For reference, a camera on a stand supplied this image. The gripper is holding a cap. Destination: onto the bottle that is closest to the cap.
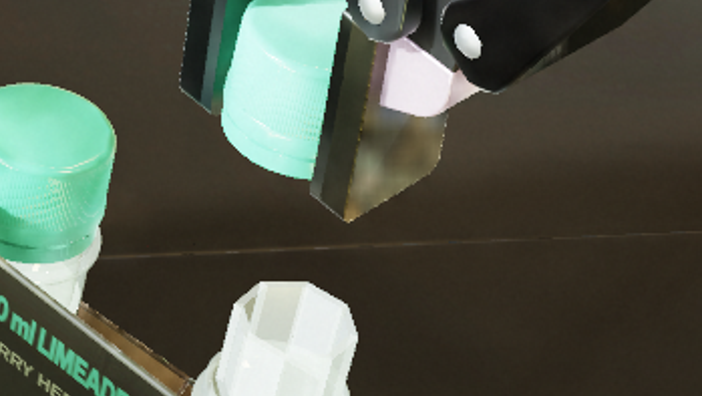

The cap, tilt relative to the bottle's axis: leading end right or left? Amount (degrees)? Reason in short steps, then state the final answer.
Leading end at (299, 130)
10 mm back along its center line: (312, 79)
If it were straight, that would be at (312, 79)
The difference has a component of 0.7 px left
At about 6.57 px/mm, that's 0.7 / 6.57 = 0.1 mm
Its top leans asin(0.1 / 10) = 1° that way, so its leading end points right
=> 1° right

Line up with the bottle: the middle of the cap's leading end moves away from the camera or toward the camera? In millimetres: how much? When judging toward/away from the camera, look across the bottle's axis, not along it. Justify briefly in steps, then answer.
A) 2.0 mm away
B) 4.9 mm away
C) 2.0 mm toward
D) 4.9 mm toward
Leading end at (299, 130), bottle at (296, 320)
Gap along the axis ≈ 32.8 mm
Pushed straight on, it lands at (258, 290)
Its miss has a component of 19.5 px away from the camera
Scale that way ≈ 3.95 px/mm
Offset = 19.5 / 3.95 = 4.9 mm
=> D

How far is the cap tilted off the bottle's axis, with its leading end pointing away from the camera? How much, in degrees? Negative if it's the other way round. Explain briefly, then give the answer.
If it were straight, the cap would be seen about 54° from end-on
It's seen about 54° from end-on
Its top leans 54 - 54 = 0°
=> 0
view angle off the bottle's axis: 51°
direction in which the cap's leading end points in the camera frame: [-0.23, 0.77, 0.59]
